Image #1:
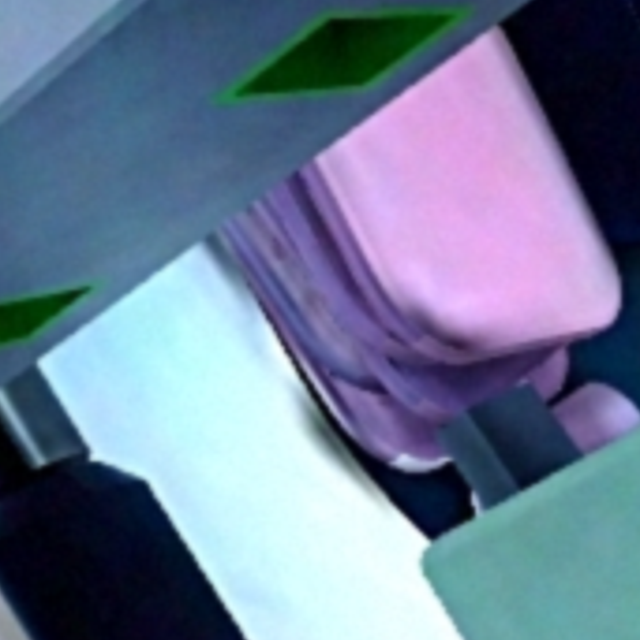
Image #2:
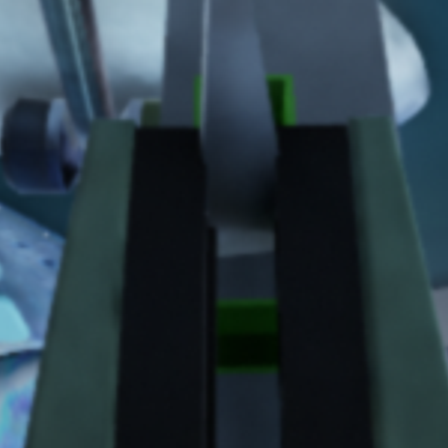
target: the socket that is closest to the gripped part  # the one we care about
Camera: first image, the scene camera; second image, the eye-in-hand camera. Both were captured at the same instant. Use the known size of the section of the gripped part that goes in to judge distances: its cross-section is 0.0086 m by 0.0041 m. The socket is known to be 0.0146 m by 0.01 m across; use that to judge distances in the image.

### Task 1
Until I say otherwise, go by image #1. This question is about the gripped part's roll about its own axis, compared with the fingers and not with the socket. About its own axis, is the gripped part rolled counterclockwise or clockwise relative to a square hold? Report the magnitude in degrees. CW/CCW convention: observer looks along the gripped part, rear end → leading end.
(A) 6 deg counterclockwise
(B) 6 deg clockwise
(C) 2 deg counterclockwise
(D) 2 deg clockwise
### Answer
A
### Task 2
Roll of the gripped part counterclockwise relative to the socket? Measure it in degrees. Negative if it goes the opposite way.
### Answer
5
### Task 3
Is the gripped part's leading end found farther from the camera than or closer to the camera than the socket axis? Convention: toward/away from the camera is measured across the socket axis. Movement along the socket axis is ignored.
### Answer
Farther
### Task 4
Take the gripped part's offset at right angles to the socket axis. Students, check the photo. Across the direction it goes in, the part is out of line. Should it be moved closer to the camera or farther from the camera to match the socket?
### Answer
Closer
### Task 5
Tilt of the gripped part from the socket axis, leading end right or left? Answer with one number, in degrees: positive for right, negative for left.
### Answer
-5
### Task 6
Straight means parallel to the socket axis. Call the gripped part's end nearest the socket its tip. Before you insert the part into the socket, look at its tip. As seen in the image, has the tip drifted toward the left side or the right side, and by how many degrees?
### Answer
The left side, 5 degrees
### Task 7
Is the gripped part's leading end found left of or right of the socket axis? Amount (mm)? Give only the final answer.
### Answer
Left, 3.9 mm
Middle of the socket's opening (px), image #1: (347, 54)
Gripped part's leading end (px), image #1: (483, 407)
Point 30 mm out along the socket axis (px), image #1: (566, 449)
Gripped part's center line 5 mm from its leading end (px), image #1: (522, 465)
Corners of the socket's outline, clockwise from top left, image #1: (230, 96), (329, 18), (458, 14), (363, 85)
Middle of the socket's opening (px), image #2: (250, 335)
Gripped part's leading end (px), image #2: (246, 240)
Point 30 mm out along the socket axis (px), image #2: (248, 256)
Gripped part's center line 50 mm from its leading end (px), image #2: (231, 31)
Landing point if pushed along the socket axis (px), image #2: (248, 306)
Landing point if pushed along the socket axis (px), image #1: (303, 89)
